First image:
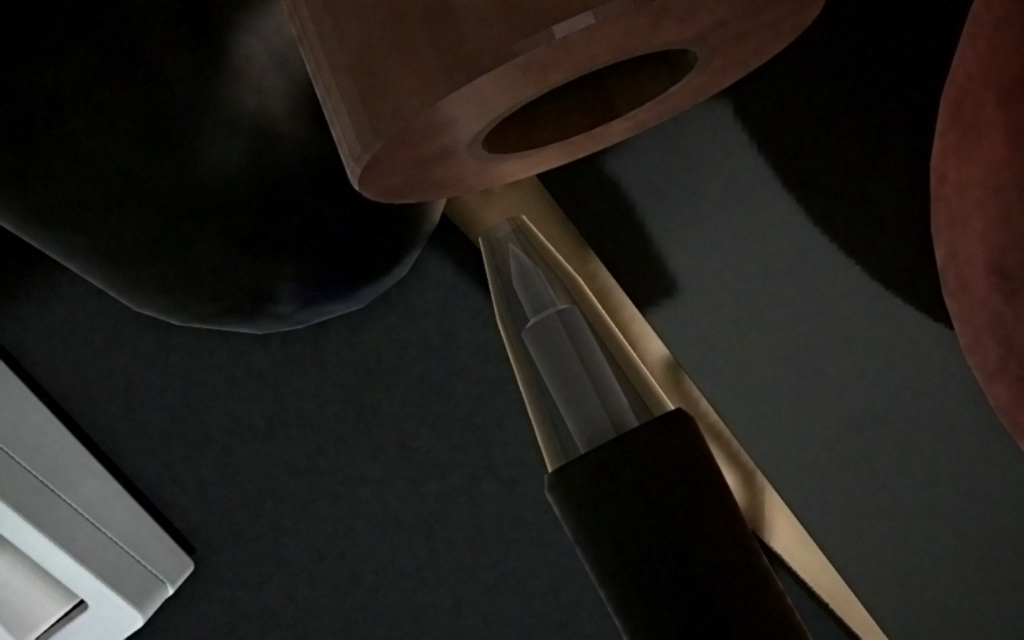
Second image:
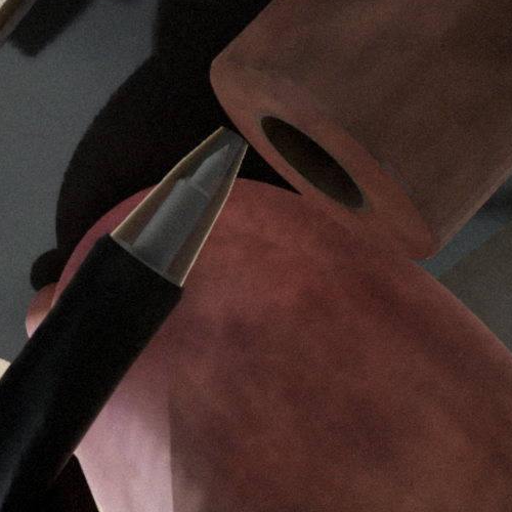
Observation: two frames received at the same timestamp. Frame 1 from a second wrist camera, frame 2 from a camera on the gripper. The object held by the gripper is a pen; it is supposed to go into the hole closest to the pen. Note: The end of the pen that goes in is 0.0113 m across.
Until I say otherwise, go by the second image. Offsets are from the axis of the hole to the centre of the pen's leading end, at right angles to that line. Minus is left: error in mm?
-8.3 mm
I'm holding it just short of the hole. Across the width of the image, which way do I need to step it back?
To the right.
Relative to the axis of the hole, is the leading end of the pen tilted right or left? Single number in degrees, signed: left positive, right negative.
9
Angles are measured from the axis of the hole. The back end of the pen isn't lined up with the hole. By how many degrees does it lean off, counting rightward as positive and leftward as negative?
+9°
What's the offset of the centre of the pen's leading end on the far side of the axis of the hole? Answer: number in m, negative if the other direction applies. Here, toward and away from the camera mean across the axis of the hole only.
-0.0049
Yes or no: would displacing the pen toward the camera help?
No
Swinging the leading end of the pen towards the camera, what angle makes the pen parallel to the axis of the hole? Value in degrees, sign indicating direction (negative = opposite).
-1
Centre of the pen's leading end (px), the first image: (501, 228)
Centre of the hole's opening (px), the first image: (589, 105)
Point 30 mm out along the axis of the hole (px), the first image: (758, 527)
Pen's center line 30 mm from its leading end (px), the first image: (703, 620)
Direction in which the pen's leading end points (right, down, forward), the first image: [-0.44, -0.88, 0.18]
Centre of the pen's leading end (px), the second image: (234, 136)
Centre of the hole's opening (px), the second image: (309, 162)
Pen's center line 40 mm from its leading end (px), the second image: (21, 434)
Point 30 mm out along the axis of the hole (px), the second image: (132, 346)
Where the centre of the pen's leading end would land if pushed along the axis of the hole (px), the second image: (264, 105)
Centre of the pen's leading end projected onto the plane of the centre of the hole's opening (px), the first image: (477, 165)
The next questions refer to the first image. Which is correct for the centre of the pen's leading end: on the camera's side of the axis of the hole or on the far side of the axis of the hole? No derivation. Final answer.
Far side
